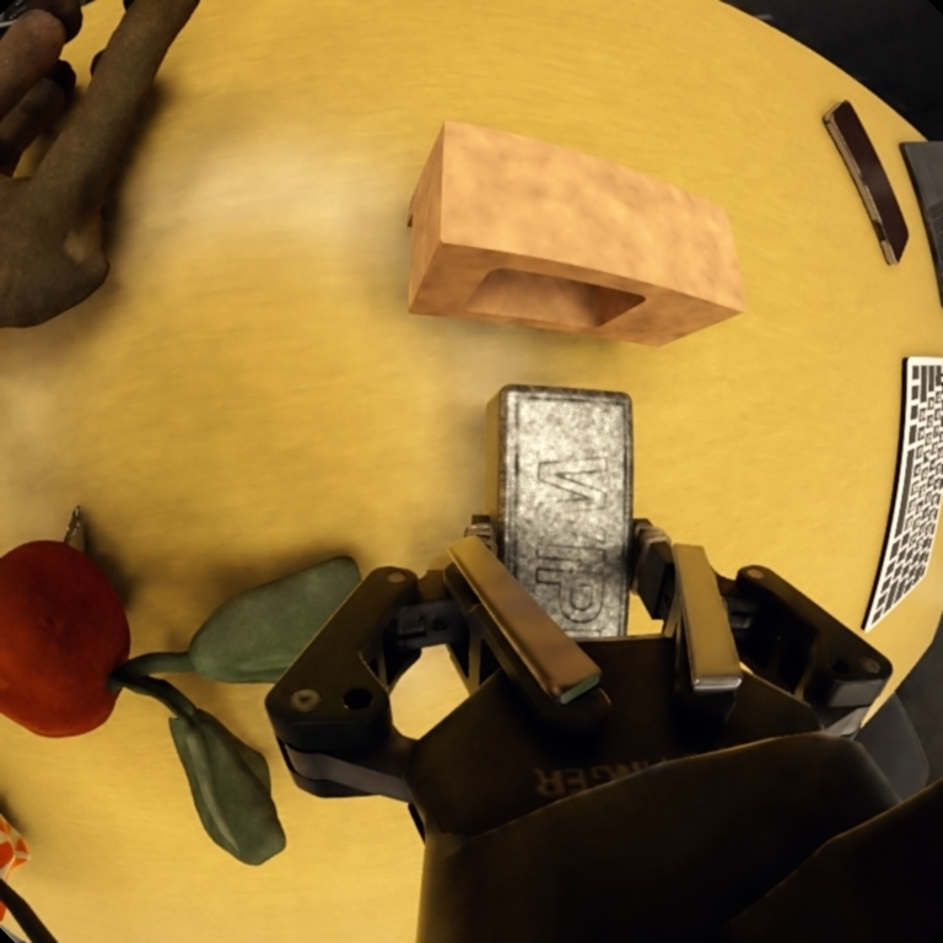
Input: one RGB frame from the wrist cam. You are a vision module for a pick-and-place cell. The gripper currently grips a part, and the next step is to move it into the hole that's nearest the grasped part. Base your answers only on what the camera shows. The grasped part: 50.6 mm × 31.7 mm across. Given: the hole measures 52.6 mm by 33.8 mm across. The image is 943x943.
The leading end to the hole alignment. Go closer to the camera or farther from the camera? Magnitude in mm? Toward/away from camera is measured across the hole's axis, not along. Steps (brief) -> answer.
Leading end at (557,393), hole at (553,301)
Gap along the axis ≈ 23.5 mm
Pushed straight in, it lands at (554,334)
Its miss has a component of 32.8 px farther from the camera
Scale that way ≈ 1.0 px/mm
Offset = 32.8 / 1.0 = 32.8 mm
=> closer, 32.8 mm
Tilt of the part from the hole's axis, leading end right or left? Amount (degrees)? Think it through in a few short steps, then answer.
Leading end at (557,393)
50 mm back along its center line: (557,527)
If it were straight, that would be at (558,527)
The difference has a component of 1.4 px left
At about 2.69 px/mm, that's 1.4 / 2.69 = 0.5 mm
Its rear end leans asin(0.5 / 50) = 1° that way, so its leading end points right
=> right, 1 degree
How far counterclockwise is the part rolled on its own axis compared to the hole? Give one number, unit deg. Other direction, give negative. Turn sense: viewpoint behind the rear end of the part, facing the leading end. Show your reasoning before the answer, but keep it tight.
Across its leading end, its midline runs from (494,390) to (614,397)
Matched to the hole, that would run from (497,388) to (610,399)
So it's rolled about 8° counterclockwise
=> +8
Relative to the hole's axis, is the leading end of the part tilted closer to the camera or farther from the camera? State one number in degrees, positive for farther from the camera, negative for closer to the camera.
0
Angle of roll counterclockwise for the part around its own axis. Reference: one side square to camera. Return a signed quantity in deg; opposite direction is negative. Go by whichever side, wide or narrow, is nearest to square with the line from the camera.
-19
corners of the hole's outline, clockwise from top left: (492,265), (651,297), (596,329), (459,310)
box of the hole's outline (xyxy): [459, 265, 651, 329]
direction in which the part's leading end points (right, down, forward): [0.01, -1.00, 0.04]
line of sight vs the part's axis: 78 degrees
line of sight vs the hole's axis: 67 degrees
